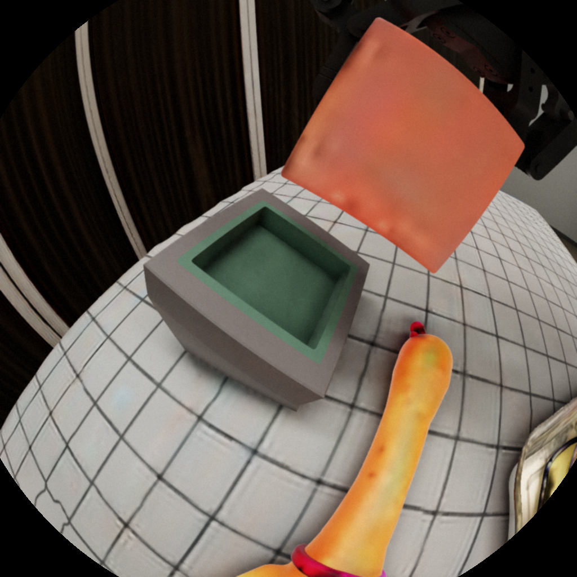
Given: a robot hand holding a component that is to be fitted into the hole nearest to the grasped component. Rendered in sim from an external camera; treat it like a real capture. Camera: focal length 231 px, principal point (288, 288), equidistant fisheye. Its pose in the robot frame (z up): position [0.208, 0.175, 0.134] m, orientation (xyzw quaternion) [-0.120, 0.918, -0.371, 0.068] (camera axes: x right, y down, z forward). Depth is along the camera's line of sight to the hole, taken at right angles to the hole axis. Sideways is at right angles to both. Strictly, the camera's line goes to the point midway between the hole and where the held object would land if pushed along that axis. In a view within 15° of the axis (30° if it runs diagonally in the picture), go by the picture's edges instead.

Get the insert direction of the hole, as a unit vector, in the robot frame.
[0.46, 0.00, -0.89]
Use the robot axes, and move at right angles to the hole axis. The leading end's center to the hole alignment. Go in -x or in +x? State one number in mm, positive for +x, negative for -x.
13.3
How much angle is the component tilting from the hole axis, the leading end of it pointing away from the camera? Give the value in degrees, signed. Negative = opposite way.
-13.5
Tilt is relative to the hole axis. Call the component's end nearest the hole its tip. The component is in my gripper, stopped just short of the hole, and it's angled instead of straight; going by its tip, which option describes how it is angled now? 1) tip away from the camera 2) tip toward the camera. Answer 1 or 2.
2
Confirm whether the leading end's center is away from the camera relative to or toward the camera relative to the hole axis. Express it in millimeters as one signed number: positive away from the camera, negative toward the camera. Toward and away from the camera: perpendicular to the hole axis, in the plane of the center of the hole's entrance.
15.0
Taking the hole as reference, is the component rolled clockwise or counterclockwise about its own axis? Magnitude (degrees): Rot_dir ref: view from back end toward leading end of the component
Counterclockwise, 10.7°
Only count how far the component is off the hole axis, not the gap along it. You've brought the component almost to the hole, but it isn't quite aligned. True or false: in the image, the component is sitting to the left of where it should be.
False
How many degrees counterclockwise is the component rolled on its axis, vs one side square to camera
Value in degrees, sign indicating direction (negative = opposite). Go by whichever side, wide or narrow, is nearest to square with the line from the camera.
12.6
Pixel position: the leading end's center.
(357, 205)
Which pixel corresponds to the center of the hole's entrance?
(284, 263)
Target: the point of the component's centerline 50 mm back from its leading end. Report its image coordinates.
(412, 121)
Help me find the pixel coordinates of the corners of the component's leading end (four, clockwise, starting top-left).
(278, 175), (301, 164), (394, 222), (435, 277)
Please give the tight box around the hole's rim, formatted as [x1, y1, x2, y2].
[190, 205, 351, 351]
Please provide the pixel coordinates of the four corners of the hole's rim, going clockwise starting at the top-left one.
(190, 260), (265, 205), (351, 267), (314, 351)
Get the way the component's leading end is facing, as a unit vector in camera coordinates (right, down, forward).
[-0.45, 0.70, 0.56]
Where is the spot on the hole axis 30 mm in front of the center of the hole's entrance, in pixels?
(311, 222)
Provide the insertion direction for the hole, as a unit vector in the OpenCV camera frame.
[-0.41, 0.54, 0.74]
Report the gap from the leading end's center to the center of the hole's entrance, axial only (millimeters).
44.3 mm
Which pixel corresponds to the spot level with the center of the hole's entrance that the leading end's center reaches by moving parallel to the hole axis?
(313, 262)
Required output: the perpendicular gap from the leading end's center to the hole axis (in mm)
19.6 mm
